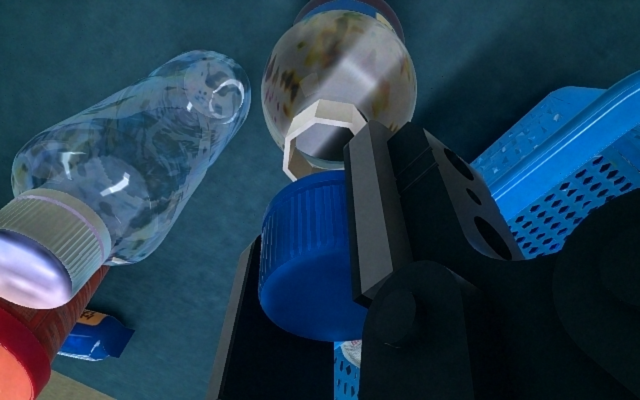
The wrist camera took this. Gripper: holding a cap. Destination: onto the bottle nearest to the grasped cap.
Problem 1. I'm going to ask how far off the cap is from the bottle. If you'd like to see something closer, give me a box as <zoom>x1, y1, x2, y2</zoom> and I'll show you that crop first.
<zoom>120, 50, 460, 390</zoom>
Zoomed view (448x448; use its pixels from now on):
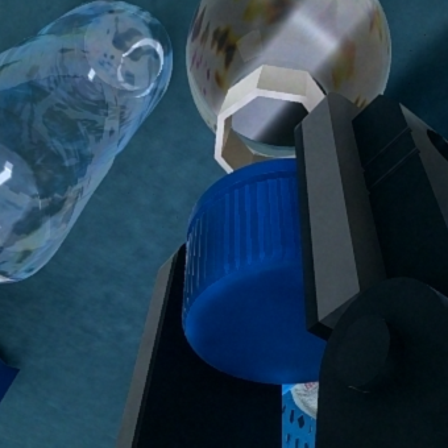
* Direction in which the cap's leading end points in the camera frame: [-0.03, -0.67, 0.74]

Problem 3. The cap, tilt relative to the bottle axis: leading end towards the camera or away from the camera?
Towards

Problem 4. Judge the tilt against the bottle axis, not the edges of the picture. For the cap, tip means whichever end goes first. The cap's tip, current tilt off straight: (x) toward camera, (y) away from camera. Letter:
x
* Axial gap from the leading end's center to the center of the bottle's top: 30.3 mm
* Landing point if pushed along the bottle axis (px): (294, 147)
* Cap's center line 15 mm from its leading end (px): (293, 314)
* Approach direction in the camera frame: [0.09, -0.53, 0.84]
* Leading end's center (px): (286, 233)

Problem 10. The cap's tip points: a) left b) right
a

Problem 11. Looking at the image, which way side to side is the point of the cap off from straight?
Left
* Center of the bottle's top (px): (272, 146)
